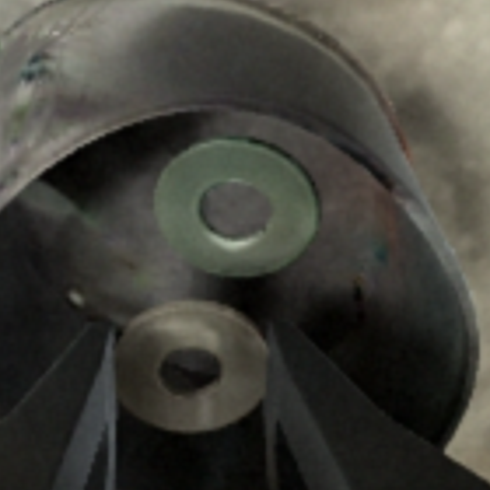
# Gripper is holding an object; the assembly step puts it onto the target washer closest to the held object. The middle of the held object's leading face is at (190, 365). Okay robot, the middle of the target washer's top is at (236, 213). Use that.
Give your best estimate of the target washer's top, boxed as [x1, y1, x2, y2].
[153, 139, 320, 278]
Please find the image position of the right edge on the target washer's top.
(319, 228)
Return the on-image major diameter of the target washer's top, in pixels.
168 px
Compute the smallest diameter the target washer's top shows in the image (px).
137 px
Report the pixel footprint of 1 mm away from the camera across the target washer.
5.2
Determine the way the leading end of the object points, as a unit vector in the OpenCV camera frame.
[-0.02, -0.37, 0.93]
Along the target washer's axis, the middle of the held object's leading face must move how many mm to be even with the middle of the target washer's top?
21 mm
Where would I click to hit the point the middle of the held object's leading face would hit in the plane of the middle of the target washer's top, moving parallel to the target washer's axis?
(209, 274)
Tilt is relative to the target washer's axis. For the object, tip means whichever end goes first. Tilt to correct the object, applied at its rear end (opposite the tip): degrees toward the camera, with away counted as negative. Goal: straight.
-9°
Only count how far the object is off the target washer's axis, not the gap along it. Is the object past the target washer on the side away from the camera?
Yes
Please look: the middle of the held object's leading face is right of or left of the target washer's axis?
Left
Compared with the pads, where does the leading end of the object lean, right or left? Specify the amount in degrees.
Hard to tell from this view: somewhere between 8° left and 52° right. A closer look or another angle would help.
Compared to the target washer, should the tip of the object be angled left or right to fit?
Right.
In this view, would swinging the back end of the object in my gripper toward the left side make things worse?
No
